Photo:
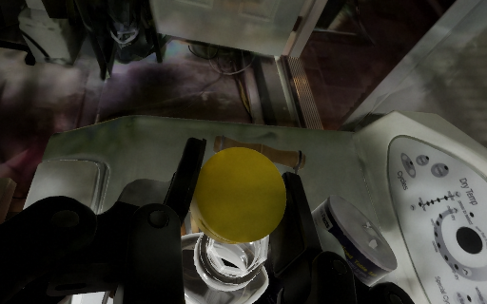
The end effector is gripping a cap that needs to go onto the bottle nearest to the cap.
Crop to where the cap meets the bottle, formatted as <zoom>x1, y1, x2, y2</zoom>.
<zoom>130, 124, 310, 304</zoom>
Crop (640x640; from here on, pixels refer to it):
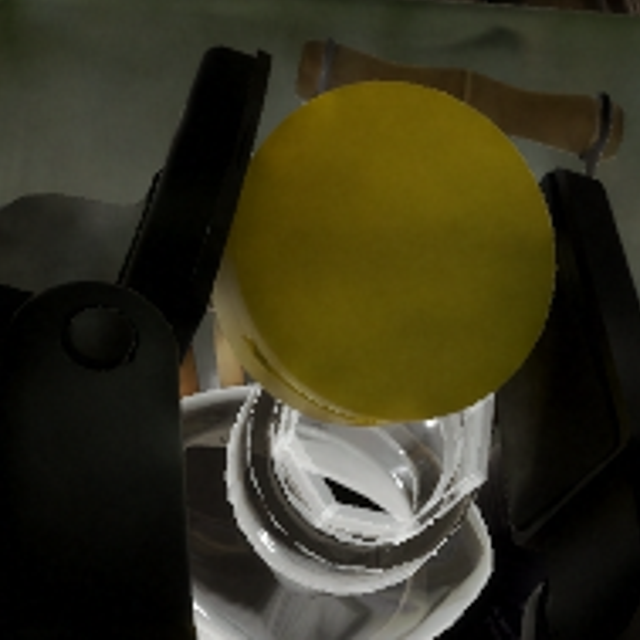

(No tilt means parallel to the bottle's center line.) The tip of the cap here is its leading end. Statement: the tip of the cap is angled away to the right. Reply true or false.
false

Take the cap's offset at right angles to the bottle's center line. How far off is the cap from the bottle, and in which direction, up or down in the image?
10 mm up

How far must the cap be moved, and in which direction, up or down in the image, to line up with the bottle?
10 mm down

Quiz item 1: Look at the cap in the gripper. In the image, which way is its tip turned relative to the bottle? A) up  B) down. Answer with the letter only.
A
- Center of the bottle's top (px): (392, 413)
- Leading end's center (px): (360, 267)
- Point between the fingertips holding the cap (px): (382, 164)
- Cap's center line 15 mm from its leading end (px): (403, 242)
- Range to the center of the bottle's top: 13.3 cm
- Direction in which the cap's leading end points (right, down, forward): [-0.33, 0.32, 0.89]
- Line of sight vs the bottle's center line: 18°
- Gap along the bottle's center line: 24 mm
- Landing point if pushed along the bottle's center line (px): (324, 331)
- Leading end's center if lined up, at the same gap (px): (442, 362)
